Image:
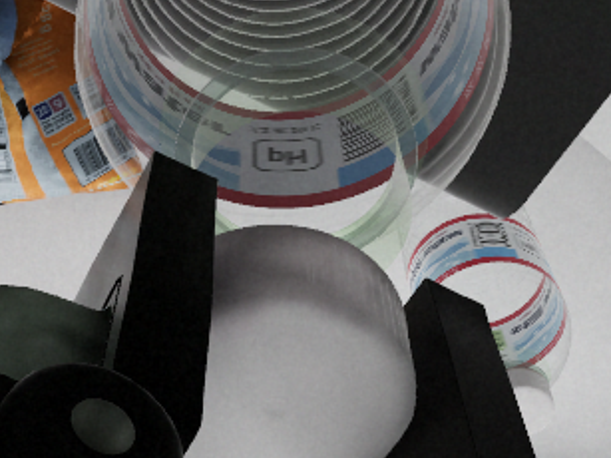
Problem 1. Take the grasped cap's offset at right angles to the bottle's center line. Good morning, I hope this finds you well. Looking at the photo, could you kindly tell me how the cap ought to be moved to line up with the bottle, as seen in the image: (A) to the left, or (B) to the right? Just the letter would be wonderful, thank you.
B
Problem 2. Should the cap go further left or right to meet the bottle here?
right
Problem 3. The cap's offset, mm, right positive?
-3 mm
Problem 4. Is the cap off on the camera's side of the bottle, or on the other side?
the other side
